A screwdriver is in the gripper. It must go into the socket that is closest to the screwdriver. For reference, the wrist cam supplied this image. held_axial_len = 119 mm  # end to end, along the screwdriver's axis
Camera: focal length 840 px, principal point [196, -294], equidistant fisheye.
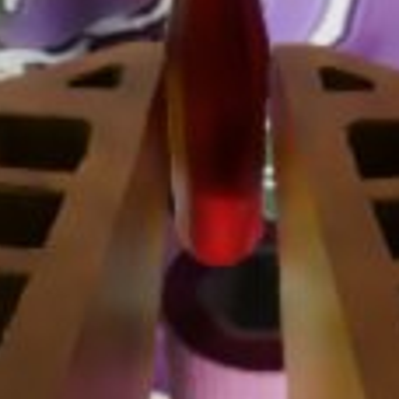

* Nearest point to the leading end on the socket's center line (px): [269, 262]
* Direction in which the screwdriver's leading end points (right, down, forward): [0.03, 0.96, 0.28]
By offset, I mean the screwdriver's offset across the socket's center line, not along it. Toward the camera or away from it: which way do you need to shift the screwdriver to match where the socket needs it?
Toward
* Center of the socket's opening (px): [268, 290]
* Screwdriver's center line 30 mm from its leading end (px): [216, 81]
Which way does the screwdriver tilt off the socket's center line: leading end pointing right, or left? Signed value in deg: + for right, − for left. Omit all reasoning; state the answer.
0
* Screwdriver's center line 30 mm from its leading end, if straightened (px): [218, 67]
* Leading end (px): [220, 245]
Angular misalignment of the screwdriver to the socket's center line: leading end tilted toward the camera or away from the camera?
Away
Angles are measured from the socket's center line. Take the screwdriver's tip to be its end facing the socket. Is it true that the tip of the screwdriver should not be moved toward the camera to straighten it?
No
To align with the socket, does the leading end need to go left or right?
Right
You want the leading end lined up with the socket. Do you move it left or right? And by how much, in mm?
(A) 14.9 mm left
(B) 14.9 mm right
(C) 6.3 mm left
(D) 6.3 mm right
D
